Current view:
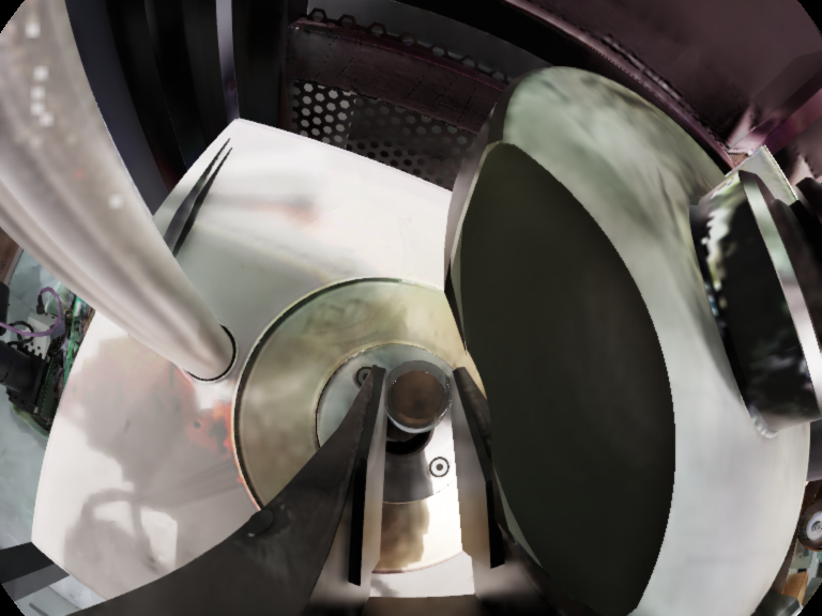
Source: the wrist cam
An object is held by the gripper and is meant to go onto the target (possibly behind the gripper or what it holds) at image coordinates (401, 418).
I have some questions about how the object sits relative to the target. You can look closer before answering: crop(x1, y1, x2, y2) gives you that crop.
crop(350, 320, 490, 460)
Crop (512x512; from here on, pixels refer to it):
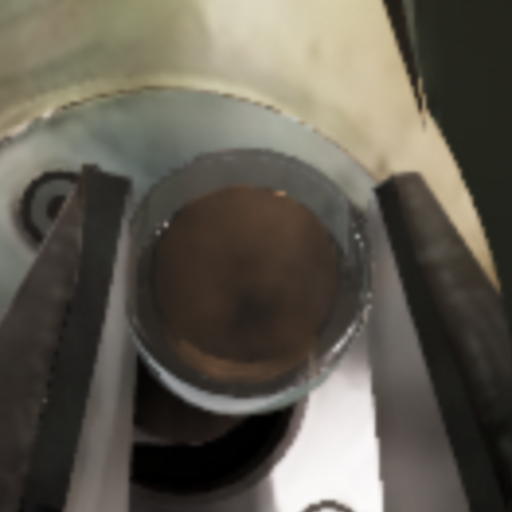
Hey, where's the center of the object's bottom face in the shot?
(241, 301)
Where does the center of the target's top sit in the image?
(187, 361)
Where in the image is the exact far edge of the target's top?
(266, 339)
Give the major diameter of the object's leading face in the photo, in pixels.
231 px
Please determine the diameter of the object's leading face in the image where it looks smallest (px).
223 px
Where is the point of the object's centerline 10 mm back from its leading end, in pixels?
(244, 282)
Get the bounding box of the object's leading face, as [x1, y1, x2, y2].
[125, 191, 356, 415]
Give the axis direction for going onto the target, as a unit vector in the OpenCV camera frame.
[-0.27, 0.36, 0.89]
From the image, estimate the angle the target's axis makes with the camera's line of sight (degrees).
15 degrees
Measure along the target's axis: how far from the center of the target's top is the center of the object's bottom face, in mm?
Hard to tell from nearly end-on: probably 0 to 7 mm. A side view would settle it.
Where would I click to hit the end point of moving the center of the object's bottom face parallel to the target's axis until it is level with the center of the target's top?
(227, 306)
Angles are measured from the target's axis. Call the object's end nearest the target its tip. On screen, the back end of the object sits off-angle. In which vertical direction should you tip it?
Down
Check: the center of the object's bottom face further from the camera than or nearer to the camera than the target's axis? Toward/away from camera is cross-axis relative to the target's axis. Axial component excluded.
Further
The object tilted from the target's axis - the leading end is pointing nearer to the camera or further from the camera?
Further
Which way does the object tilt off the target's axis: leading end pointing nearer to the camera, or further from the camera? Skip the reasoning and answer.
Further
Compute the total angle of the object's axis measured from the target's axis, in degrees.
16 degrees
